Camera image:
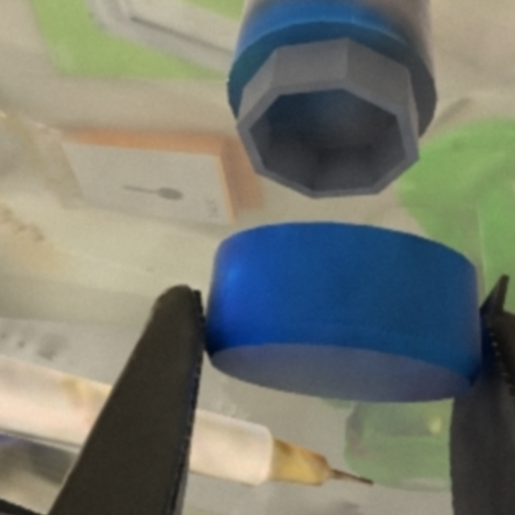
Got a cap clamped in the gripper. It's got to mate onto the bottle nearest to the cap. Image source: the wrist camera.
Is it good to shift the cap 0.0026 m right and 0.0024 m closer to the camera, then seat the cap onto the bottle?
No. That move goes the wrong way. Tilt the cap's back end 14 degrees closer to the camera, pivoting on its leading end. Move the cap 0.0026 m left and 0.0024 m closer to the camera. Then slide it straight on.
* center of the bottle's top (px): (327, 144)
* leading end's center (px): (343, 270)
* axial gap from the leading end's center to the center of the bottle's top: 0.0142 m
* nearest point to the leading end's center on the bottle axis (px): (318, 254)
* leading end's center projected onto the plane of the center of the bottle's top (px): (348, 159)
